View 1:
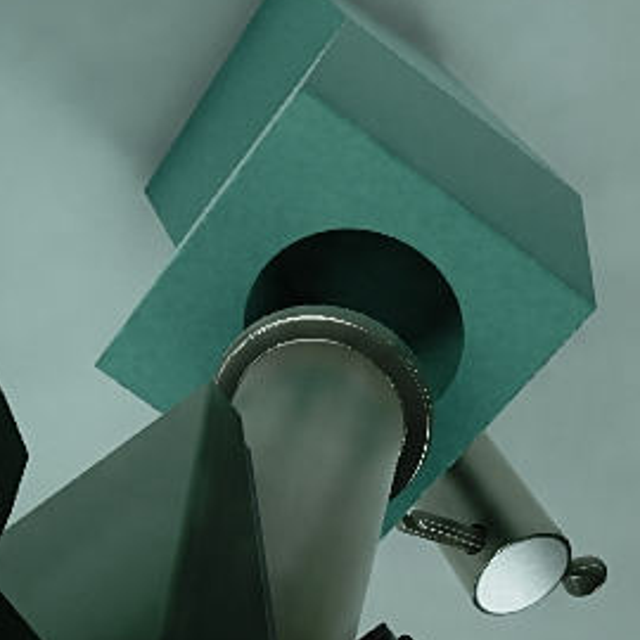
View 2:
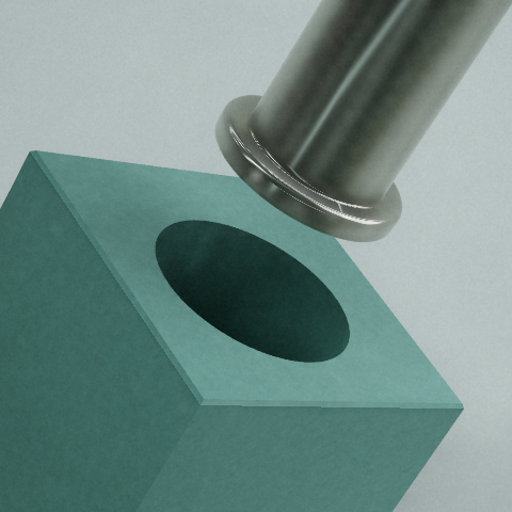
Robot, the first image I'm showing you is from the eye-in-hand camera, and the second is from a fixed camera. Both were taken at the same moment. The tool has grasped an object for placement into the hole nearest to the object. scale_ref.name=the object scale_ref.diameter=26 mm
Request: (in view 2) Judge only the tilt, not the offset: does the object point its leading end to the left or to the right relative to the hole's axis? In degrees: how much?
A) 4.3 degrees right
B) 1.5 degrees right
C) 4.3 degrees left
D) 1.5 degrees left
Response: D
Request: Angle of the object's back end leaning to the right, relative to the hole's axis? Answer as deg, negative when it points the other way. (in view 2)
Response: 1.5
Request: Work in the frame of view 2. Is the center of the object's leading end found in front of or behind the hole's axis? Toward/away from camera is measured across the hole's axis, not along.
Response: behind
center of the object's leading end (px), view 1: (323, 407)
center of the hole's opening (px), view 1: (352, 333)
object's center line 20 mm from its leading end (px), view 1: (291, 491)
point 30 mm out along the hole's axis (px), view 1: (319, 447)
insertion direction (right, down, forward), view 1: [0.14, -0.37, 0.92]
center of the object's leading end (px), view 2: (303, 178)
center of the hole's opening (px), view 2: (254, 289)
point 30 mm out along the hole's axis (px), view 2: (365, 107)
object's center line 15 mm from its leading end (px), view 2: (363, 85)
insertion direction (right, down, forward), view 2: [-0.53, 0.72, 0.45]
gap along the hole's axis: 17 mm
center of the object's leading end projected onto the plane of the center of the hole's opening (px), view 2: (244, 276)
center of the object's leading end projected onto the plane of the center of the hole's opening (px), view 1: (341, 348)
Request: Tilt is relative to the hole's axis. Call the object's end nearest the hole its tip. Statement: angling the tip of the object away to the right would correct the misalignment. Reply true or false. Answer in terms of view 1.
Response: false
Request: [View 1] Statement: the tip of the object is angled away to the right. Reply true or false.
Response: true
